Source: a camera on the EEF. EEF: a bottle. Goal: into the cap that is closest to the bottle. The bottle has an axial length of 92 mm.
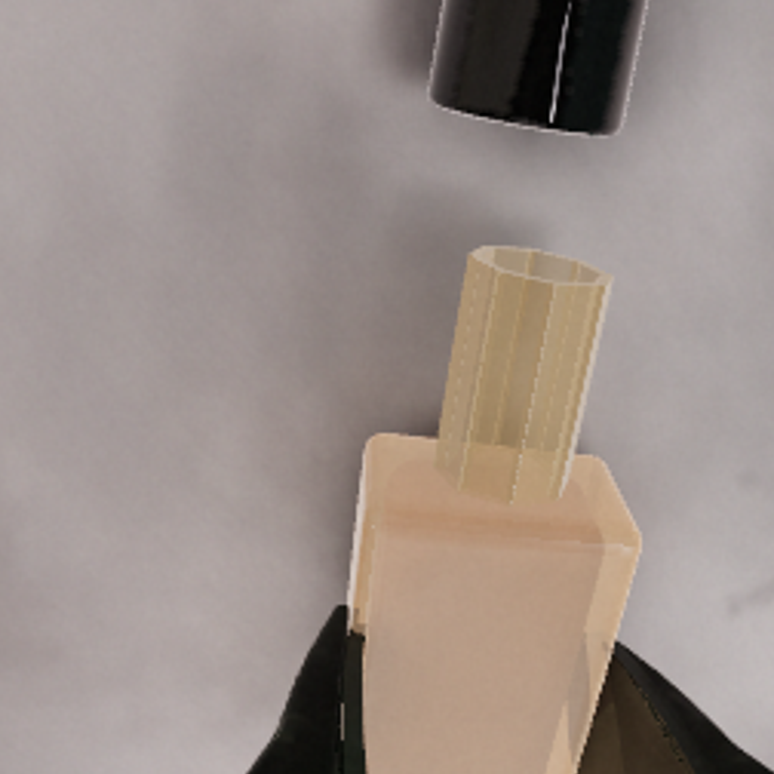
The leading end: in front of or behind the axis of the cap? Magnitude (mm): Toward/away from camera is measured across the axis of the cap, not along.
Hard to tell from this view: somewhere between 13 mm in front and 1 mm behind. A closer look or another angle would help.
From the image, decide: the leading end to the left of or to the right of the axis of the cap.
Right
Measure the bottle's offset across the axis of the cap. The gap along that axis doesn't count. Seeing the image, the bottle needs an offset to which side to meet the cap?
The left
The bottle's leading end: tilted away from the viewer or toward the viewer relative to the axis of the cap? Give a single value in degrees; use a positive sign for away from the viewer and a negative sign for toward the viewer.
3
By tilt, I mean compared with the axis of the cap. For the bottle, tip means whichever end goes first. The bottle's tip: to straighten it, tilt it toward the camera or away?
Toward, by 3°.
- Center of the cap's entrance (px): [523, 117]
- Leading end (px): [542, 265]
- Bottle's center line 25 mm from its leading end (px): [503, 464]
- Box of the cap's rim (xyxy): [441, 102, 606, 135]
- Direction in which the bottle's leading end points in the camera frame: [0.19, -0.93, -0.30]
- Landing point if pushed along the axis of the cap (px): [568, 126]
